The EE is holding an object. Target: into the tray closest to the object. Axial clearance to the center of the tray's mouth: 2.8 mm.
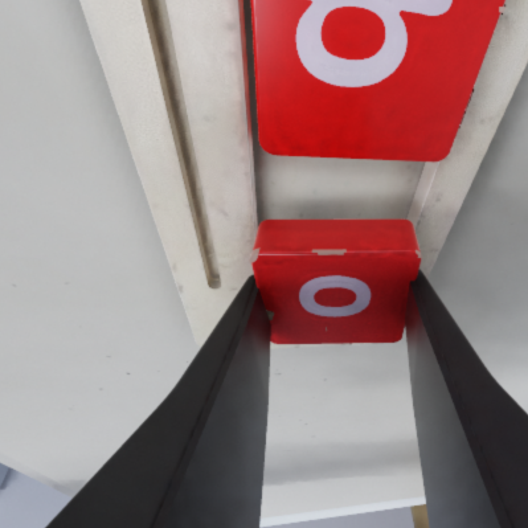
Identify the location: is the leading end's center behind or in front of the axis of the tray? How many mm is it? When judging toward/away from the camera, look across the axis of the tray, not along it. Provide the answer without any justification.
2 mm in front

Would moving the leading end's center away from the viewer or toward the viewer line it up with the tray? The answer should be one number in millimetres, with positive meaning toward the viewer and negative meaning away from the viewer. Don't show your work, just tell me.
-2

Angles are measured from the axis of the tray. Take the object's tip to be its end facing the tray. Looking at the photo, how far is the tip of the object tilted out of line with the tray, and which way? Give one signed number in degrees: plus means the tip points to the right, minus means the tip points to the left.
5°

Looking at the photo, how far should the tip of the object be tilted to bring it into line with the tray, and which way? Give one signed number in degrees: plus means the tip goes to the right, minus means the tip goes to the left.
-5°

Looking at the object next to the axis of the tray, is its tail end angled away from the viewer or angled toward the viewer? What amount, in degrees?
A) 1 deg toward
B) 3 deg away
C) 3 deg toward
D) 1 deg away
C

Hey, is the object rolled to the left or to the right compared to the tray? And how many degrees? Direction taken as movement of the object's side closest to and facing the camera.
6 deg left

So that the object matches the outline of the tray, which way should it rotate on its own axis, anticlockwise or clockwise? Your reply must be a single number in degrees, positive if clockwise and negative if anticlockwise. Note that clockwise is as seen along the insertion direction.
6

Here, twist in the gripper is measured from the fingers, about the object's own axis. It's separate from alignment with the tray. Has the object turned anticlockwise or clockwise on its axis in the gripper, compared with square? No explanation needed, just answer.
Clockwise
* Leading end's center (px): (336, 270)
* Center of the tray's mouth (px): (332, 266)
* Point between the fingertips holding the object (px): (341, 292)
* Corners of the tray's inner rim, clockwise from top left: (247, 129), (447, 141), (375, 336), (262, 341)
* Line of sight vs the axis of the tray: 51 deg
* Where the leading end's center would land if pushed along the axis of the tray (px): (334, 261)
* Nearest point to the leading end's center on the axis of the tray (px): (333, 275)
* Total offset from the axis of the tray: 2 mm
